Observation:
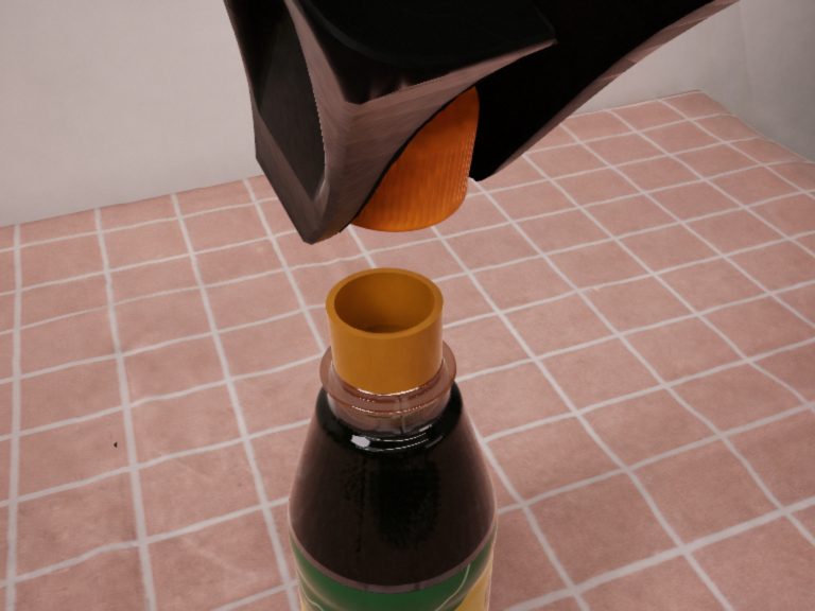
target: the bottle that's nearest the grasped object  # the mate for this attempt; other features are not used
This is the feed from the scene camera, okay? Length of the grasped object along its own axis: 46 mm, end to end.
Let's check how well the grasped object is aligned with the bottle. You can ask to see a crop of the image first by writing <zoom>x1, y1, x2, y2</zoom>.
<zoom>200, 70, 580, 450</zoom>
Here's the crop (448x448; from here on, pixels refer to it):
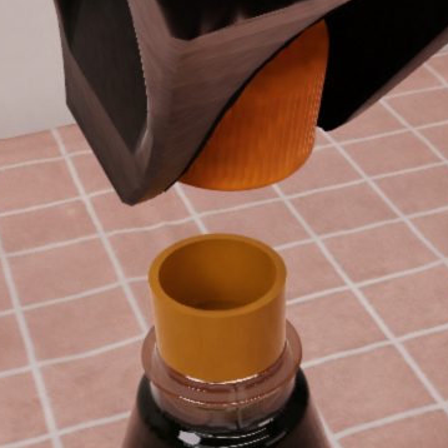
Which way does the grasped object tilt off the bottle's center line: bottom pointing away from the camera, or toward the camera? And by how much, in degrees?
Away, 11 degrees
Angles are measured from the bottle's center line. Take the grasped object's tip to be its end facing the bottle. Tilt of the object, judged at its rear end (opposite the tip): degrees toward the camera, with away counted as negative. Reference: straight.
11°
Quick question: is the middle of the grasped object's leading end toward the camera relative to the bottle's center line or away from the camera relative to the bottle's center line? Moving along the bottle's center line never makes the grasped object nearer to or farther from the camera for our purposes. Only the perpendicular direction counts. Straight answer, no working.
Toward
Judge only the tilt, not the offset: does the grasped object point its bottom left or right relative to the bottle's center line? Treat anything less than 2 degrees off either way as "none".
Left
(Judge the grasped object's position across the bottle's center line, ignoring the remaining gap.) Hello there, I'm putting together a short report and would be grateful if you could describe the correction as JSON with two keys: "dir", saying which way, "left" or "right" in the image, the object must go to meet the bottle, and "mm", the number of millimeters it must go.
{"dir": "left", "mm": 1.2}
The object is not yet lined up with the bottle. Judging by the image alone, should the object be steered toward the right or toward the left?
Toward the left
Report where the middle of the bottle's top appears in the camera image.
(217, 272)
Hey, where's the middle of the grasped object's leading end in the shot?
(219, 126)
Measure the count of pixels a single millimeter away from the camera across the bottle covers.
3.3
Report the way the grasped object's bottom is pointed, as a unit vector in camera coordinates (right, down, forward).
[-0.12, 0.66, 0.74]
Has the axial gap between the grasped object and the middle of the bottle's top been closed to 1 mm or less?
No
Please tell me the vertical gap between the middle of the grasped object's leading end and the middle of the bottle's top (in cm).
3.04 cm
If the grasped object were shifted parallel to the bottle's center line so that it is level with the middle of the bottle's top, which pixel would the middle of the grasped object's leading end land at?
(223, 276)
